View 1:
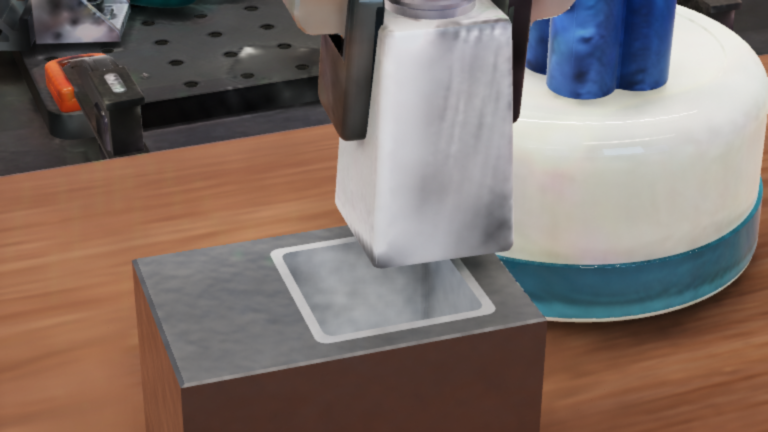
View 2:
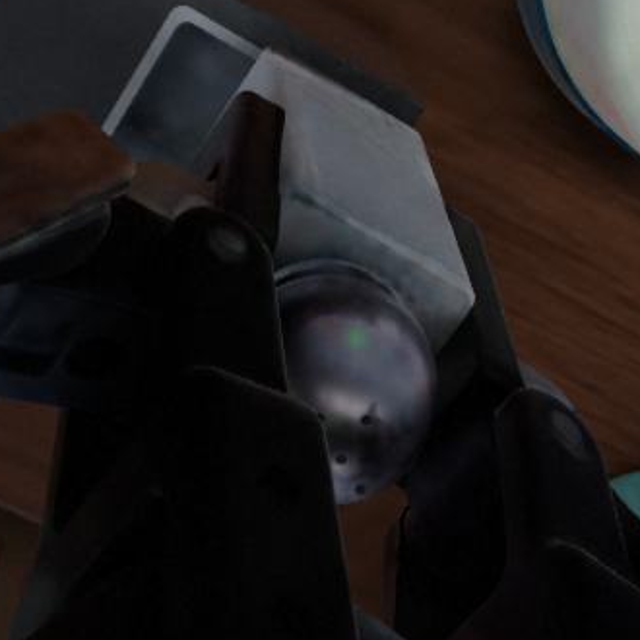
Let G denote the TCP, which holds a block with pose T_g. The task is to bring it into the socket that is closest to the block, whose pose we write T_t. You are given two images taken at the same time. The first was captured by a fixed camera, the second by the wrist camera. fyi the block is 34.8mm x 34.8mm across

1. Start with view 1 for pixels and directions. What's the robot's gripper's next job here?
Shift the block 9.9 mm left and 12.2 mm toward the camera. Then guide it straight in.
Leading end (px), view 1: [422, 228]
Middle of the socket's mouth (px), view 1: [379, 280]
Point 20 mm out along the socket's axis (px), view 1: [380, 206]
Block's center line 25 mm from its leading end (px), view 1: [425, 133]
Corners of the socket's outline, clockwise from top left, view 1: [279, 253], [428, 229], [485, 308], [325, 337]
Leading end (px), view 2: [297, 160]
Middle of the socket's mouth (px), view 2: [217, 145]
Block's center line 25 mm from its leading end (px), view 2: [305, 219]
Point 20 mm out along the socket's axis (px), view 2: [210, 188]
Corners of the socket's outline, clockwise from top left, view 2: [182, 17], [350, 114], [250, 264], [87, 174]
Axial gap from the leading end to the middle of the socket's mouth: 7.4 mm
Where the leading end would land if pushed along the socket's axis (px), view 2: [296, 145]
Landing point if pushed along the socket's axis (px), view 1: [421, 254]
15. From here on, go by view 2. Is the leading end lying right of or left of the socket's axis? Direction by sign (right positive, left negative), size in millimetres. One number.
15.7
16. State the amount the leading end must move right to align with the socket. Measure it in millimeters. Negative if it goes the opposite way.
-15.7
